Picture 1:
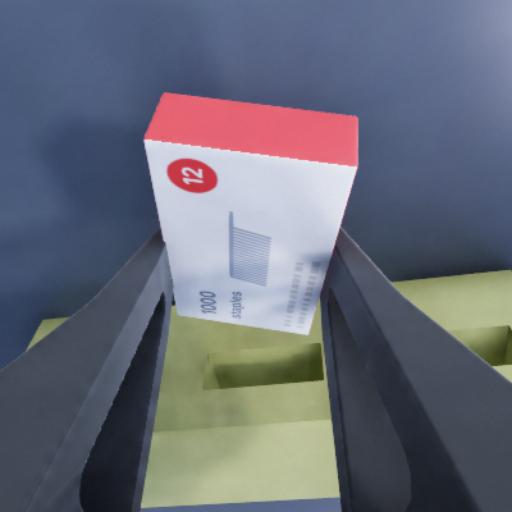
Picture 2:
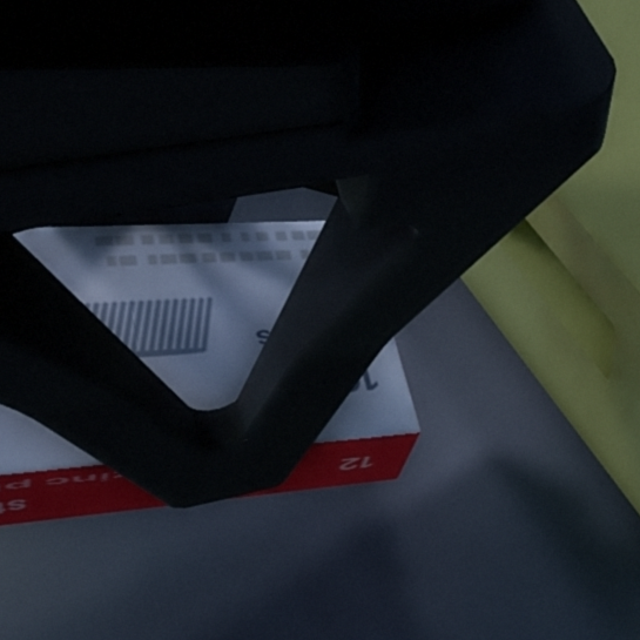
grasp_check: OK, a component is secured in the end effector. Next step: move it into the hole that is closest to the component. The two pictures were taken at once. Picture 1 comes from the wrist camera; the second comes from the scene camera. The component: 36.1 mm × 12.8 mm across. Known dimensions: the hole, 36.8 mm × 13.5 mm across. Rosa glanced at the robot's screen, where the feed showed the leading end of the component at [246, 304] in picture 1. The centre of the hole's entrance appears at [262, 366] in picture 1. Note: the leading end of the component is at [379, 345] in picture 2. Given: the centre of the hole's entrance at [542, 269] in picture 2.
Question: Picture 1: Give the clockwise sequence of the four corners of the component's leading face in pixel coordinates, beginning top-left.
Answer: [188, 274], [311, 292], [308, 335], [177, 315]
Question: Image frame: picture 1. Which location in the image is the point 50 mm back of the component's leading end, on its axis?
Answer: [251, 190]
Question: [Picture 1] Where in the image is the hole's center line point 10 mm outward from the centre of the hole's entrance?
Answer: [257, 344]
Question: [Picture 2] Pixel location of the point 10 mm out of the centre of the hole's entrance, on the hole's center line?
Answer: [484, 296]
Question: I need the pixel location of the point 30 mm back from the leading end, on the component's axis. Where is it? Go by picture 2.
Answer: [161, 360]
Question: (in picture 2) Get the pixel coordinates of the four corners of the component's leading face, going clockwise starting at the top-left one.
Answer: [361, 218], [422, 432], [398, 480], [343, 272]
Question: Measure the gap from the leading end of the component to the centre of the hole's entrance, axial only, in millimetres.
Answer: 27.2 mm
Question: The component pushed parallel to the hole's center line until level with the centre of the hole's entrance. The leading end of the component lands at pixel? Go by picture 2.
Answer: [542, 268]
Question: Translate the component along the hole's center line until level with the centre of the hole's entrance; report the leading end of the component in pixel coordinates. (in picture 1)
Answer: [262, 366]
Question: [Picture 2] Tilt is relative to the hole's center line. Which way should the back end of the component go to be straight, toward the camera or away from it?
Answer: Away from the camera, by 8°.
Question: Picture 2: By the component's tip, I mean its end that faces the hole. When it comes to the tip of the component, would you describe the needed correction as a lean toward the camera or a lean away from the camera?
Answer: Toward
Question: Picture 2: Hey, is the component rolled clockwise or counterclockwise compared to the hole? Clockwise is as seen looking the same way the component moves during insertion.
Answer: clockwise
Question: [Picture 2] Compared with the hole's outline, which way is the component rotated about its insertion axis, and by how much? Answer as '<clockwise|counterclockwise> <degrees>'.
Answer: clockwise 7
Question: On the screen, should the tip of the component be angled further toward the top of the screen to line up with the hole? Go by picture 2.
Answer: Yes
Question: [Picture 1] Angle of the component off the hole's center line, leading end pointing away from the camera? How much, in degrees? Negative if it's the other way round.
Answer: 20
